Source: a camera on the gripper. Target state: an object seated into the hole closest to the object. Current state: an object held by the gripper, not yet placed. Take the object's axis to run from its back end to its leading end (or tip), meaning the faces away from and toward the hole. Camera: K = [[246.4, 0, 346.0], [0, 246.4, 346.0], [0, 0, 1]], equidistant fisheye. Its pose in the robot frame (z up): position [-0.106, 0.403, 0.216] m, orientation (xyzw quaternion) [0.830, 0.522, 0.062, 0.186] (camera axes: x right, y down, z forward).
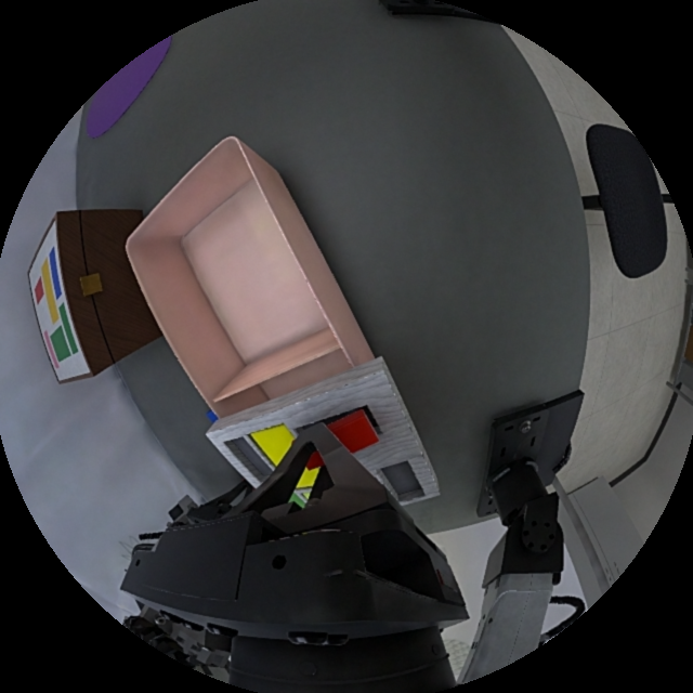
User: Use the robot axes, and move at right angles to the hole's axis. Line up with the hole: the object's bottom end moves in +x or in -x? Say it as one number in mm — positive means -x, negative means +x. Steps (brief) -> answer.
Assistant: Move right ≈ 0.9 mm, along [0.59, 0.81, 0.00]
Move away from the camera ≈ 0.3 mm, along [0.81, -0.59, 0.00]
x: 0.9 × 0.59 + 0.3 × 0.81 = 0.8 mm
Answer: -0.8
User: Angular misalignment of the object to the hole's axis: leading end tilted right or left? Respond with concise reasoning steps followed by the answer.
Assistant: Leading end at (334, 437)
10 mm back along its center line: (334, 449)
If it were straight, that would be at (331, 450)
The difference has a component of 2.7 px right
At about 1.97 px/mm, that's 2.7 / 1.97 = 1.4 mm
Its back end leans asin(1.4 / 10) = 8° that way, so its leading end points left
Answer: Left
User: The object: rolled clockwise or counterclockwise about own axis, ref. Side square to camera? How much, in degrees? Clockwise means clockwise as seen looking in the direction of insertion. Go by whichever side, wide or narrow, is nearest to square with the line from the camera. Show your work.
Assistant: Across its leading end, its midline runs from (300, 452) to (370, 421)
Square to the camera, that would run from (294, 438) to (373, 435)
So it's rolled about 27° counterclockwise
Answer: 27° counterclockwise
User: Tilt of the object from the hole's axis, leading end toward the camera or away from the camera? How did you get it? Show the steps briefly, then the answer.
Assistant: If it were straight, the object would be seen about 44° from end-on
It's seen about 36° from end-on
Its back end leans 44 - 36 = 8° toward the camera, so its leading end points away from the camera
Answer: Away
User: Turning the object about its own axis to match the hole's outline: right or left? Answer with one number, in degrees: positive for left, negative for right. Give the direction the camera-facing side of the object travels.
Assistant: -1
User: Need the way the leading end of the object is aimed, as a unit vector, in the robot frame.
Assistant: [0.04, -0.20, -0.98]
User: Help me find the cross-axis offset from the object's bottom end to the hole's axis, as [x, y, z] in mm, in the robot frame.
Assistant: [0.8, 0.6, 0.0]
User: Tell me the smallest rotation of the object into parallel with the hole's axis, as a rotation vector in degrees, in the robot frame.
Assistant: [11, 2, 0]
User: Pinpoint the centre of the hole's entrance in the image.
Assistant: (337, 432)
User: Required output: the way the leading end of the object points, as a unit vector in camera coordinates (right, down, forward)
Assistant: [-0.07, -0.26, 0.96]
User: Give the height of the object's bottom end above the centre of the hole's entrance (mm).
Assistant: 5.2
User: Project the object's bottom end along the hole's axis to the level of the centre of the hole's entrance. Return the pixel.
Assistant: (335, 431)
